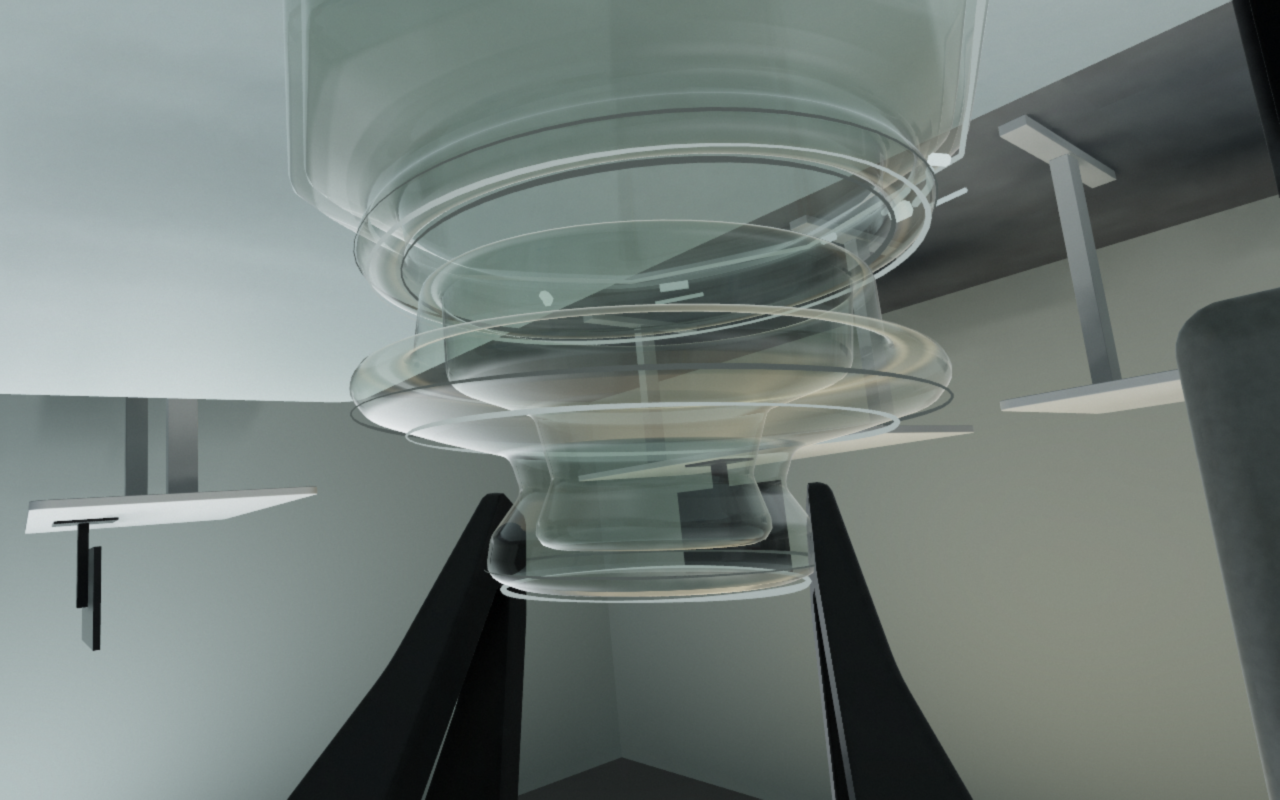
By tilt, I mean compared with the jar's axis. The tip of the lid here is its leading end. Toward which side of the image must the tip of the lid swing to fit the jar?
Left
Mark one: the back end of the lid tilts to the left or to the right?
left
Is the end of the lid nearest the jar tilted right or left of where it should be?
right
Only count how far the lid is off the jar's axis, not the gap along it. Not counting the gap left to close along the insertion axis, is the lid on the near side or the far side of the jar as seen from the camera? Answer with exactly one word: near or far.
far
